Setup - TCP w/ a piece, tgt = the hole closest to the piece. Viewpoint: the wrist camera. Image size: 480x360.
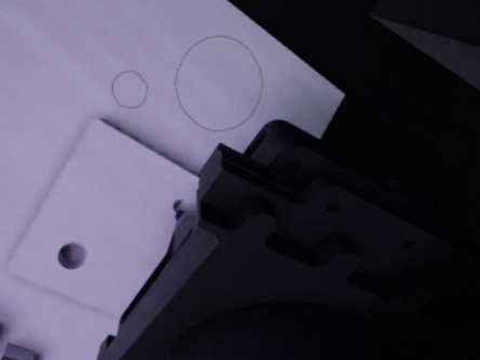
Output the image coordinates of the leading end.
(180, 215)
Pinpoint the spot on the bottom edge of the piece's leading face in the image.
(180, 221)
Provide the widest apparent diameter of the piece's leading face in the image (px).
12 px
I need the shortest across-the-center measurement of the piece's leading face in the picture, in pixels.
11 px
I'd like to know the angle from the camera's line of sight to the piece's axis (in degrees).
25°
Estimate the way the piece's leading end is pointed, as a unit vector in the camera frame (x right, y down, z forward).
[-0.23, -0.21, 0.95]
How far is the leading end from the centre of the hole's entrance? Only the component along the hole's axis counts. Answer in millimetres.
2 mm
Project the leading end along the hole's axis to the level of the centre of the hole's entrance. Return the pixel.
(179, 214)
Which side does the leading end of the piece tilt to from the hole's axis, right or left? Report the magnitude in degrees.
Can't tell exactly from this view: somewhere between 14° left and 46° right. A closer look or another angle would help.
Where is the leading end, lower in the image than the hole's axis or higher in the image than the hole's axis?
lower
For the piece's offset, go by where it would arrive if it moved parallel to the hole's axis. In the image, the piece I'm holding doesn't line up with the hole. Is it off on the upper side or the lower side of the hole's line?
lower
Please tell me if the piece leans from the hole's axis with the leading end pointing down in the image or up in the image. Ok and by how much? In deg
Hard to tell from this view: probably between 29° up and 30° down. I'd look again from closer, or from another side.
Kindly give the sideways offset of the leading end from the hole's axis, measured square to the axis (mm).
6 mm
